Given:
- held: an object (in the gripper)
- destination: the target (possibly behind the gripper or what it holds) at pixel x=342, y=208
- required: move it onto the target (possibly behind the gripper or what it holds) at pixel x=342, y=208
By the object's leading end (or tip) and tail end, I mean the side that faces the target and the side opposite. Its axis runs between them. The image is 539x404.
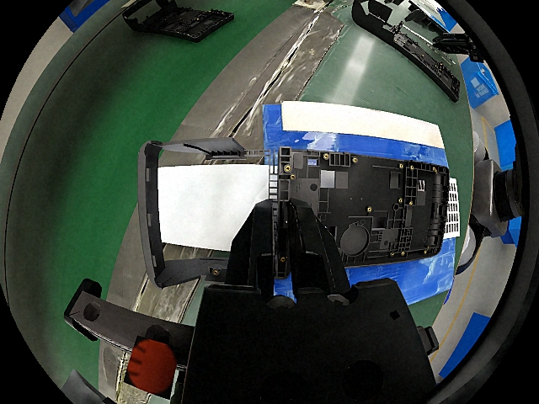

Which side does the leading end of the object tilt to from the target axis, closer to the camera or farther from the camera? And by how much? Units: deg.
3 degrees farther
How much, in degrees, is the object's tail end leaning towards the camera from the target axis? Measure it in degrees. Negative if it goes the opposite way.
3
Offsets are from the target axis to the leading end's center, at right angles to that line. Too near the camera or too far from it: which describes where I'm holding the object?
Too near the camera.
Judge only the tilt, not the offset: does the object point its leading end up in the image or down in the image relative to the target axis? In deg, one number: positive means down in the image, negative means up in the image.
-13
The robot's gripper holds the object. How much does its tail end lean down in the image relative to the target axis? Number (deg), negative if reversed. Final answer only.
13
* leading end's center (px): (345, 209)
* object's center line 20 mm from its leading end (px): (357, 215)
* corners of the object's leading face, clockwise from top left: (200, 151), (441, 167), (432, 250), (203, 259)
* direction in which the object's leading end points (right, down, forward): [0.00, -0.11, 0.99]
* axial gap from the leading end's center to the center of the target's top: 19.3 mm
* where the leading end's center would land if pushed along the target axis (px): (335, 212)
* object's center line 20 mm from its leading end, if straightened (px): (357, 206)
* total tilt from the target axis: 14 degrees
